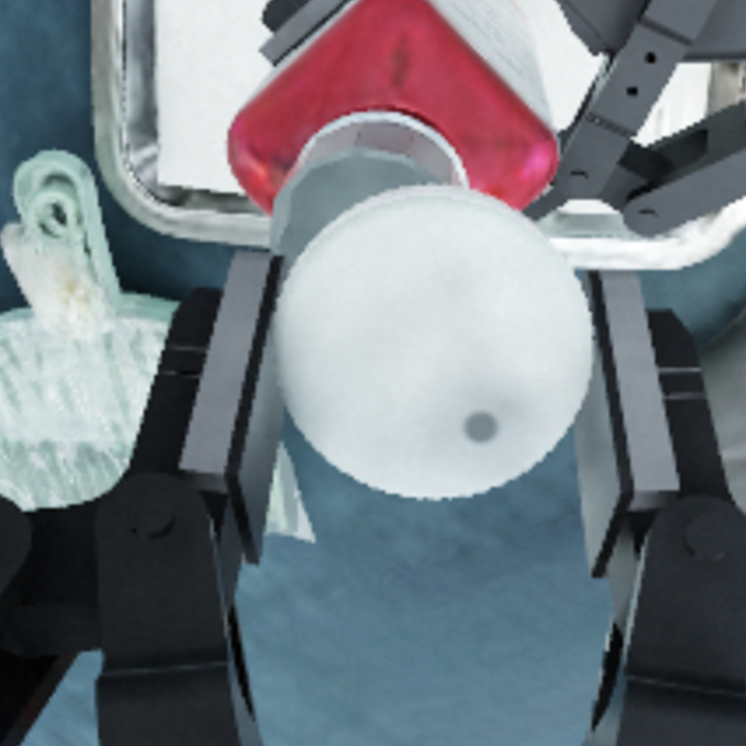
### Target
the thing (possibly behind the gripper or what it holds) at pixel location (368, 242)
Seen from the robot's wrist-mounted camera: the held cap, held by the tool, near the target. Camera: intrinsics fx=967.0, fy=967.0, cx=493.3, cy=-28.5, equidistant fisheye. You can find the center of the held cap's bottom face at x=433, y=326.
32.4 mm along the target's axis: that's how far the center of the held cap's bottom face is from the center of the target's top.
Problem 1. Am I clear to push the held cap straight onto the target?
No. Swing the held cap's rear end 19° farther from the camera, pivoting on its leading end. Shift the held cap 1.20 cm left and 0.38 cm farther from the camera. Then guide it straight on.
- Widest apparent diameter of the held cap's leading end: 290 px
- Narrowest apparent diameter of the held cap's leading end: 276 px
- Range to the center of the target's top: 17.0 cm
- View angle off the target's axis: 25°
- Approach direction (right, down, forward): [-0.02, -0.15, 0.99]
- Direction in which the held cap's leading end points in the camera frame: [-0.05, 0.18, 0.98]
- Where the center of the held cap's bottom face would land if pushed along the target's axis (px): x=440, y=234
